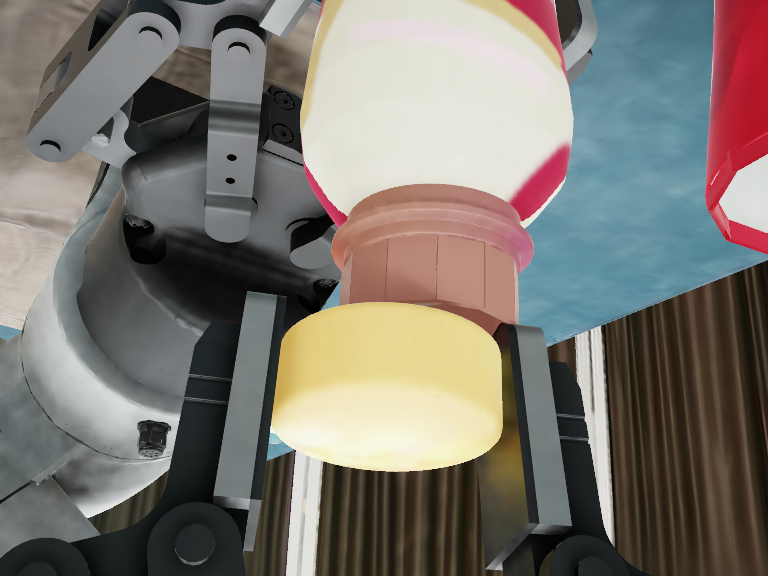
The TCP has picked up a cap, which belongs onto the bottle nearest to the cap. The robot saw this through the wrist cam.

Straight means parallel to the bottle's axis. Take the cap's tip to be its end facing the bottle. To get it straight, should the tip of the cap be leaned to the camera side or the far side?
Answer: Lean it 7° to the camera side.
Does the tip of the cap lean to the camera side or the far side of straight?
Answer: It leans to the far side, by 7°.
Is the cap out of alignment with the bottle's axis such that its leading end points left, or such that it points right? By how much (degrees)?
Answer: Left, 1°
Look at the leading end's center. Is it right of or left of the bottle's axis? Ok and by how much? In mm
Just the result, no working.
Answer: Left, 6 mm
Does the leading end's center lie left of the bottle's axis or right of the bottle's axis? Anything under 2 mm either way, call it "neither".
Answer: Left
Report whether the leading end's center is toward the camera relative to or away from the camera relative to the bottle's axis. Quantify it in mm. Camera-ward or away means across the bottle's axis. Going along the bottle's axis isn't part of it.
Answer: Toward, 5 mm
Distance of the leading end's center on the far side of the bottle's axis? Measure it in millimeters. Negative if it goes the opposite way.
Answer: -5
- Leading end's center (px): (391, 348)
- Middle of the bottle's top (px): (427, 335)
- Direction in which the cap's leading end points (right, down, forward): [0.04, -0.86, 0.51]
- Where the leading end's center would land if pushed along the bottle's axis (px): (393, 324)
